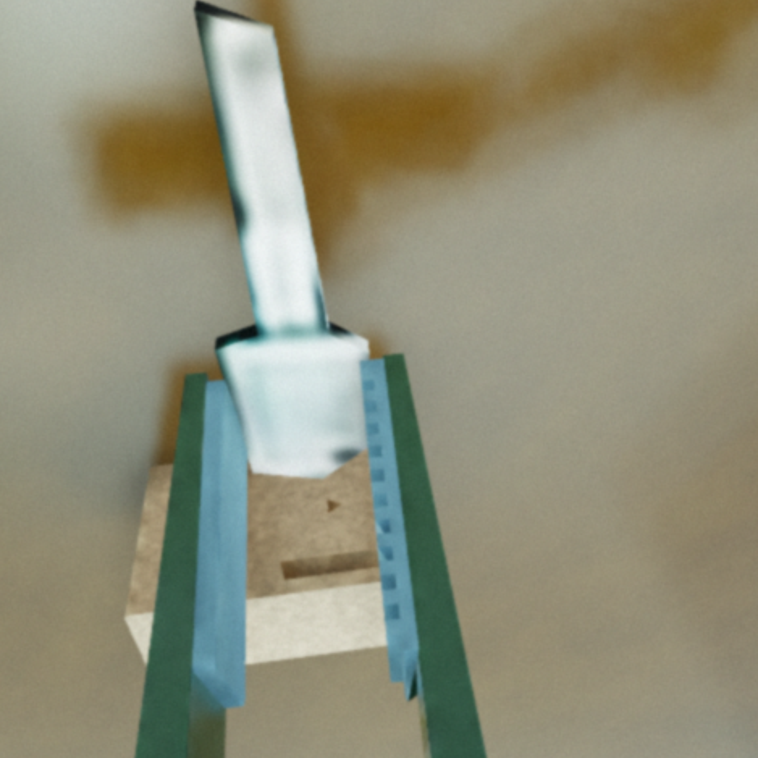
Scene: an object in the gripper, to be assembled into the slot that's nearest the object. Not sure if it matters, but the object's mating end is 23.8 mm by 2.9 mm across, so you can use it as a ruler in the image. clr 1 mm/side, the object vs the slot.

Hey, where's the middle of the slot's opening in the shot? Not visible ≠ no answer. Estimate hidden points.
(337, 563)
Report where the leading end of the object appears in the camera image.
(314, 473)
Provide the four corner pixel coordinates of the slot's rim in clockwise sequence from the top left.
(280, 561), (393, 546), (396, 564), (280, 580)
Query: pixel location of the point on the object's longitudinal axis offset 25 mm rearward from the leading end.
(297, 390)
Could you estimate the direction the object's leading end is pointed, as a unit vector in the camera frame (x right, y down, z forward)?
[0.08, 0.71, 0.70]
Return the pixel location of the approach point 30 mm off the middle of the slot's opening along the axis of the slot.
(321, 470)
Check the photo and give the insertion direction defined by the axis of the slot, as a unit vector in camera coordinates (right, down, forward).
[0.10, 0.80, 0.60]
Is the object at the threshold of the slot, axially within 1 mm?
No
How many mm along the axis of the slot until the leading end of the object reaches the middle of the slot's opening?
32.6 mm
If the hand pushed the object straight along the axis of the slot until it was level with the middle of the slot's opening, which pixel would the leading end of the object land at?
(332, 574)
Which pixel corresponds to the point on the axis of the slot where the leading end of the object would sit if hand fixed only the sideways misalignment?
(319, 461)
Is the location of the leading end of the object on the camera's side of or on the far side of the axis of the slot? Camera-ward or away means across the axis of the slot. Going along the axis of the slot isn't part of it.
Camera's side
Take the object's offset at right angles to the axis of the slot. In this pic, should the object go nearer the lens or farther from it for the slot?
Farther
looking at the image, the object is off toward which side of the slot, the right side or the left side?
the left side
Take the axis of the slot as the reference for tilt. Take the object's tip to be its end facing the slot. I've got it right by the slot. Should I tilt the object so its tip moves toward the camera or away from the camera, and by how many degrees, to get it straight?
Tip toward the camera, 8°
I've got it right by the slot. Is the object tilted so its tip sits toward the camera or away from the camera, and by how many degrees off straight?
Tip away from the camera, 8°
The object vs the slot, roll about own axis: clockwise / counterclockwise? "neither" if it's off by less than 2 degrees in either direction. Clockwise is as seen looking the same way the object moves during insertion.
Clockwise
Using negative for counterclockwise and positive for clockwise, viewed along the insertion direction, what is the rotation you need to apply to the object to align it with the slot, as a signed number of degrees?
-3°
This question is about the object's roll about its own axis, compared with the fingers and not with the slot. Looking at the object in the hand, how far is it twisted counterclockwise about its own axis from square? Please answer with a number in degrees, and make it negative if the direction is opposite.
-1
